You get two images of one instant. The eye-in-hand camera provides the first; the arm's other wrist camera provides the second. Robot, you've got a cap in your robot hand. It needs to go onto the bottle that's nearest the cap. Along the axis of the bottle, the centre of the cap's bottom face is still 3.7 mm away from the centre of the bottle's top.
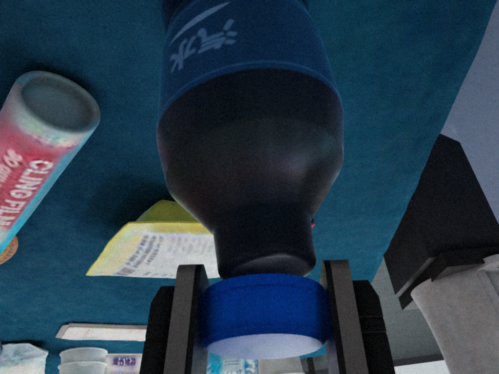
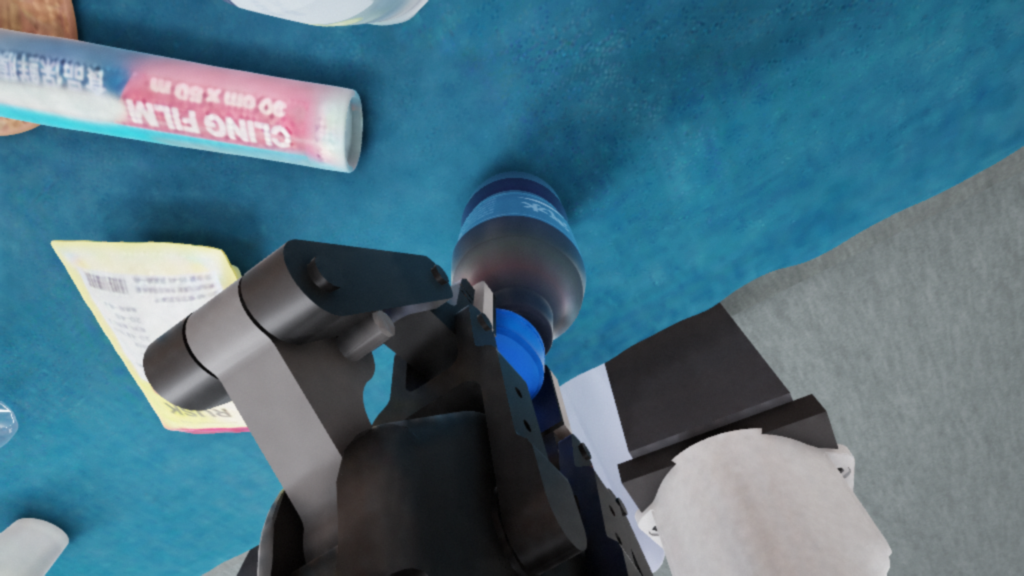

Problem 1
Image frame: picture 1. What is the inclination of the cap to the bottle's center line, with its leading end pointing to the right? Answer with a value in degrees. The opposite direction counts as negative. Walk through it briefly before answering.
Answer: Leading end at (263, 294)
10 mm back along its center line: (265, 329)
If it were straight, that would be at (268, 329)
The difference has a component of 3.3 px to the left
At about 3.64 px/mm, that's 3.3 / 3.64 = 0.9 mm
Its back end leans asin(0.9 / 10) = 5° that way, so its leading end points to the right
Answer: 5
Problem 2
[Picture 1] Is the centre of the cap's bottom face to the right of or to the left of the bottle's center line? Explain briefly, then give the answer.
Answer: Leading end at (263, 294), bottle at (268, 273)
Gap along the axis ≈ 3.7 mm
Pushed straight on, it lands at (262, 281)
Its miss has a component of 7.6 px to the left
Scale that way ≈ 3.5 px/mm
Offset = 7.6 / 3.5 = 2.2 mm
Answer: left
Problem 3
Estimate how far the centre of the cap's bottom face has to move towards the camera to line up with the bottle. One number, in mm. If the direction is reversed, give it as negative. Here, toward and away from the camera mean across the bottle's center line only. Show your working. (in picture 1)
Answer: Picture 1: leading end at (263, 294), bottle at (268, 273)
Picture 2: leading end at (498, 350), bottle at (515, 340)
Let g be the gap along the axis, d the offset away from picture 1's camera, and s the offset to the right in picture 1
s ≈ -2.2 mm
In picture 1 it looks 5.6 mm out along the axis: 0.93 g + 0.36 d = 5.6
In picture 2 it looks -6.1 mm across the axis (right is positive): -0.82 d + 0.58 s = -6.1
Solving: g = 3.7 mm, d = 5.9 mm
Answer: 5.9
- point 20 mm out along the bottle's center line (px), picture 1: (279, 347)
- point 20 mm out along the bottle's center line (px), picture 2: (515, 376)
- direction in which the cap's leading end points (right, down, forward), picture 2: [0.05, -0.40, 0.91]
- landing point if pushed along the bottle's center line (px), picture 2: (498, 344)
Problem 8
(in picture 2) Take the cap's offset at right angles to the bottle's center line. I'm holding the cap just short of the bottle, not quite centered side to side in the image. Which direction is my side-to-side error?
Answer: Leftward.
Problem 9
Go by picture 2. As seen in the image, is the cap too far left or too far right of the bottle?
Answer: Too far left
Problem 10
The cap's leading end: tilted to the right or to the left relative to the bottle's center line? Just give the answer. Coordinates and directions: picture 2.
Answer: right
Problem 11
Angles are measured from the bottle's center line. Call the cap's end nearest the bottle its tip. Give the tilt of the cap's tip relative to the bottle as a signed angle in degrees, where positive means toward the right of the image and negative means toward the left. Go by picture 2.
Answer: +3°
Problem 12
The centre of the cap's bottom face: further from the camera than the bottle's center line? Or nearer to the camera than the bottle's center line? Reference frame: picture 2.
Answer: further
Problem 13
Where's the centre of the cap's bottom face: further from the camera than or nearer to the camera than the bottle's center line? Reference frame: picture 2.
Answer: further
